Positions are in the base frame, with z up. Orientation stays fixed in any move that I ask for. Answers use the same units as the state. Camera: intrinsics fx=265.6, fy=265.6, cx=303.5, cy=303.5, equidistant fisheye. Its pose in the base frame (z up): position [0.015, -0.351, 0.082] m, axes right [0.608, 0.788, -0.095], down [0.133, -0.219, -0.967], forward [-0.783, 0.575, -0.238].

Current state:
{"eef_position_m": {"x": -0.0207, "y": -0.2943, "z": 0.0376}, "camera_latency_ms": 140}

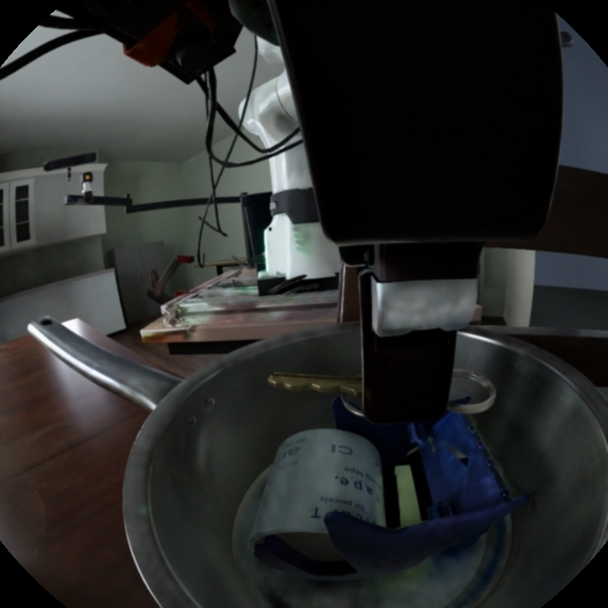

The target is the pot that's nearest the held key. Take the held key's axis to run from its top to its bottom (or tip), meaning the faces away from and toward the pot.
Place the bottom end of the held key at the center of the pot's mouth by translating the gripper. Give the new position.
{"x": -0.0287, "y": -0.2991, "z": 0.0364}
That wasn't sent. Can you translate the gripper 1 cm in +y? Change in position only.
{"x": 0.0000, "y": 0.0100, "z": 0.0000}
